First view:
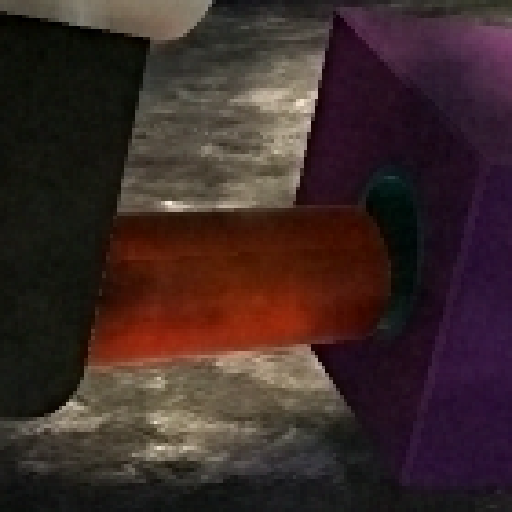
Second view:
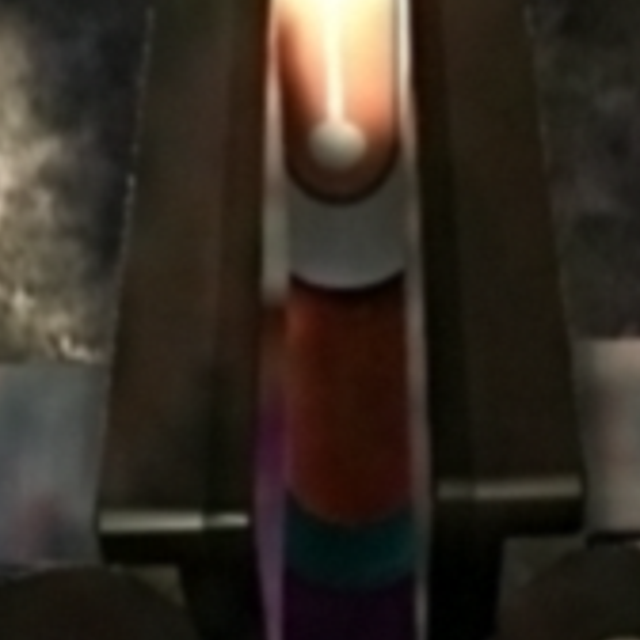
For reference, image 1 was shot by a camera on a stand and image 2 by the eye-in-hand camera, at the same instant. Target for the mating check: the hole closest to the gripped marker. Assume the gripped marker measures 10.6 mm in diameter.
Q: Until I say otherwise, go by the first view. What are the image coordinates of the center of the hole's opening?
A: [385, 252]
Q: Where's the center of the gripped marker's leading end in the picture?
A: [356, 271]
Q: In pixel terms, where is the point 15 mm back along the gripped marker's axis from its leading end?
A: [175, 285]
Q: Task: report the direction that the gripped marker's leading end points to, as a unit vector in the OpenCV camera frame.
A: [0.80, -0.13, 0.59]
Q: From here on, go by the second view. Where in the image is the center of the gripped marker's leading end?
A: [353, 465]
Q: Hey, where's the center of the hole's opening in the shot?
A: [345, 503]
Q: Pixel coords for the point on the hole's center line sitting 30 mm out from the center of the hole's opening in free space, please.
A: [422, 225]
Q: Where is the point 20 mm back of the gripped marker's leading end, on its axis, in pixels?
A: [347, 272]
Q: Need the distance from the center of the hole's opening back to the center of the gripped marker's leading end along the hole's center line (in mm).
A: 2.0
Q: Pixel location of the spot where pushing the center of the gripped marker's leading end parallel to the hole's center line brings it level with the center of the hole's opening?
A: [349, 481]
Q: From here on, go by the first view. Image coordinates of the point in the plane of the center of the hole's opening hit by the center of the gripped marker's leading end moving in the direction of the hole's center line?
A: [380, 273]
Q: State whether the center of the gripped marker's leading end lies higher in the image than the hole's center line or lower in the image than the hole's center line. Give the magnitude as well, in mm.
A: 1.6 mm lower
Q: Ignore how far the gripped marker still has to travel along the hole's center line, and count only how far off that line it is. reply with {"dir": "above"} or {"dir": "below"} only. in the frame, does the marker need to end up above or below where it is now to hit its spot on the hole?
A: {"dir": "above"}
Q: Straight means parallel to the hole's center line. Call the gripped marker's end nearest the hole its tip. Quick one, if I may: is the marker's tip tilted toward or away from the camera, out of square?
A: Away
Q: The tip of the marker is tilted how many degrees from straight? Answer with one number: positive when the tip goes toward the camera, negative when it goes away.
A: -9°
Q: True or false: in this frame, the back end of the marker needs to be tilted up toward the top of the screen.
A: True
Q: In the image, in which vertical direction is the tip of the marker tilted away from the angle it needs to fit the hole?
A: Up
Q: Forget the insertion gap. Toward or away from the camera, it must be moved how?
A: Toward the camera
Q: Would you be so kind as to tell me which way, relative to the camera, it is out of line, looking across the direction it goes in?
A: Away from the camera
